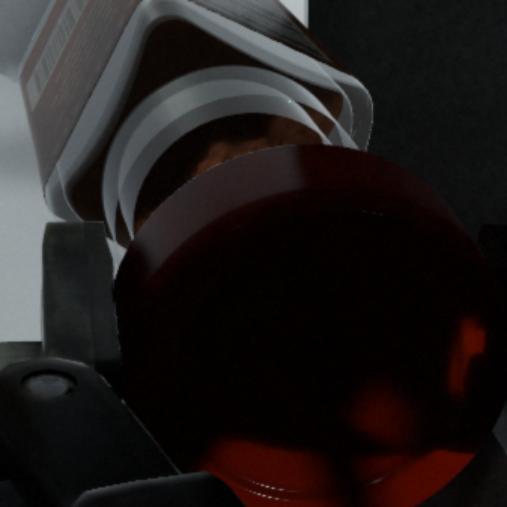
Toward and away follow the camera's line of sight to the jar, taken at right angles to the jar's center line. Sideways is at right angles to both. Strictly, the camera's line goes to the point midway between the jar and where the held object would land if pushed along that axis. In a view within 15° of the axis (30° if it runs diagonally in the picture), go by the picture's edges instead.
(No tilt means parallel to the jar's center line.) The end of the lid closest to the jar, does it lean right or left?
It leans right.
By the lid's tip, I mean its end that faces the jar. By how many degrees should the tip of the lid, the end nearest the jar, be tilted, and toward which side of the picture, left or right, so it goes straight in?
3° to the left
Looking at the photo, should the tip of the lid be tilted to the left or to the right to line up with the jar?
To the left.
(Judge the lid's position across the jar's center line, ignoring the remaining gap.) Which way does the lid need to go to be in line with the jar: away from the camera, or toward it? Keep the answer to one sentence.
It needs to go away from the camera.
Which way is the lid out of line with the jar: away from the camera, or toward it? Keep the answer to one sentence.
It is out of line toward the camera.
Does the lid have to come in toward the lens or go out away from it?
out
